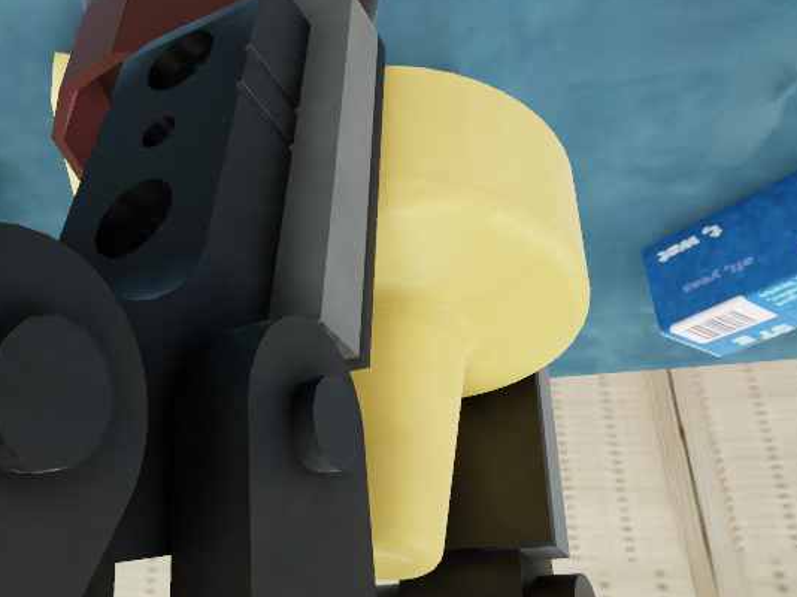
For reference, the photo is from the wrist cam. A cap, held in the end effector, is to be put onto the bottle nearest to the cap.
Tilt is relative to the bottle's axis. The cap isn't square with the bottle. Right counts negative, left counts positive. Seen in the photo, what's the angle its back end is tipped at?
2°
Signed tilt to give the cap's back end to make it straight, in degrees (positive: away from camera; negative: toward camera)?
+3°
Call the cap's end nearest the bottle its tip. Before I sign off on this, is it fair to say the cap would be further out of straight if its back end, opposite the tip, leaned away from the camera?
No
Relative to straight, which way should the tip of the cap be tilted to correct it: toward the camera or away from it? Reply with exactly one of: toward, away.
toward
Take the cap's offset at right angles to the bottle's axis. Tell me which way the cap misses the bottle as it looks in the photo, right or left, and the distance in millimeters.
Right, 22.7 millimeters
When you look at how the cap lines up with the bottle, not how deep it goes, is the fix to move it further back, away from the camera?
Yes
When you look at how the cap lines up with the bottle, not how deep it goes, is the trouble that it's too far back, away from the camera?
No
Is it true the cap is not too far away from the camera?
Yes
